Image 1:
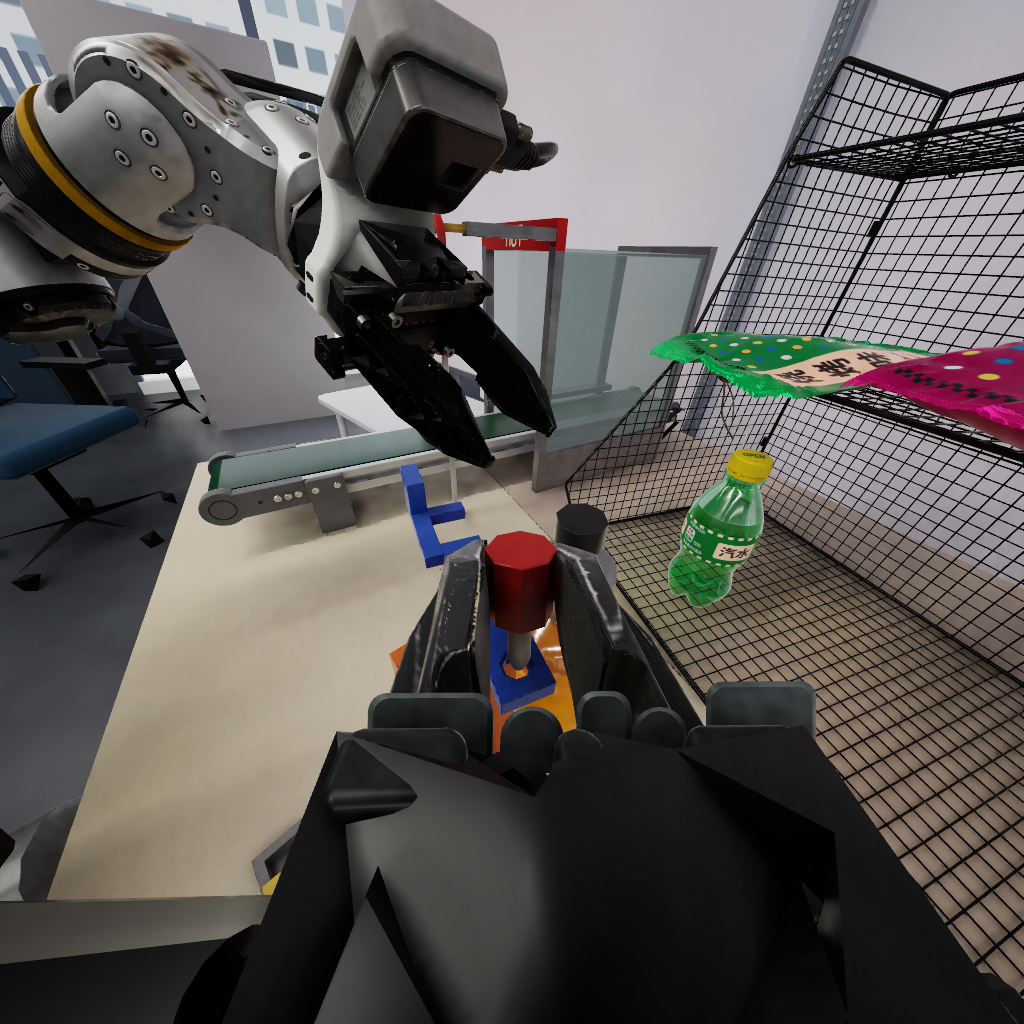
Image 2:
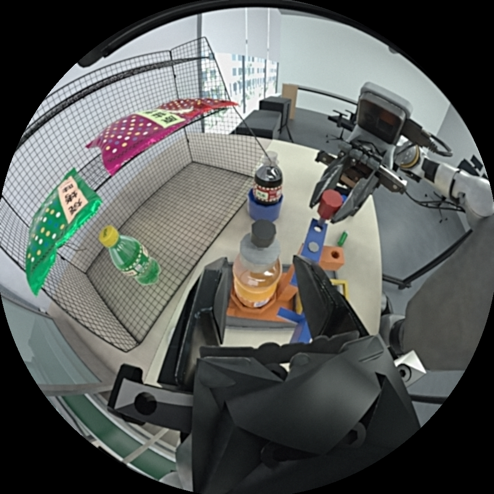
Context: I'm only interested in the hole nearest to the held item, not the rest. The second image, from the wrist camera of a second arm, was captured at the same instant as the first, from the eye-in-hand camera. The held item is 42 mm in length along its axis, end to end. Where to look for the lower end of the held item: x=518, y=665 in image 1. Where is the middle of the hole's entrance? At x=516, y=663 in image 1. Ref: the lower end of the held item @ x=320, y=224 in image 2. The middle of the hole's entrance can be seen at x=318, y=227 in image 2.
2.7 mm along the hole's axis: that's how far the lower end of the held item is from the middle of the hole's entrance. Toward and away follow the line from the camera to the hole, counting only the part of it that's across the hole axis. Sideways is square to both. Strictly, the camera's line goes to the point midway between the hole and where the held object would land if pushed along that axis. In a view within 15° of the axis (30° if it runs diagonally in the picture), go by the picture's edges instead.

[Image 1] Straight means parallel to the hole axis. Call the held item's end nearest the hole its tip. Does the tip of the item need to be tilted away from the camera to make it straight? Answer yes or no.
yes

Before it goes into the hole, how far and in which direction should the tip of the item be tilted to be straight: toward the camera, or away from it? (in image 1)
9° away from the camera

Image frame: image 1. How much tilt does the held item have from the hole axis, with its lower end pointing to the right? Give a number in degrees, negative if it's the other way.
2

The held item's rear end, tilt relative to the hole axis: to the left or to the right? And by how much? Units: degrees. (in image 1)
2° left

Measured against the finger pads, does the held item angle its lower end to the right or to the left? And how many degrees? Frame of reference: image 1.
1° right

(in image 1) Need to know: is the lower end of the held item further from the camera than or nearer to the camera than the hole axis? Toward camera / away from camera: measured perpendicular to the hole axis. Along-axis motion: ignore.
Nearer

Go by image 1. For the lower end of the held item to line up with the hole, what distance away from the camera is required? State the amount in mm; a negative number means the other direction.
2.1
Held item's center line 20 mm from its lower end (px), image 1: x=519, y=614
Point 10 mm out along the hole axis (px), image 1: x=517, y=644
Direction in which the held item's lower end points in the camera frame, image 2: [0.11, 0.39, 0.91]
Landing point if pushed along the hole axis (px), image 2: x=319, y=226
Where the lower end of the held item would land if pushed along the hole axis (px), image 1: x=518, y=670

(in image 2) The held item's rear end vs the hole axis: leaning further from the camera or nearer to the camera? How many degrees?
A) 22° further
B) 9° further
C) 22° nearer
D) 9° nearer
D
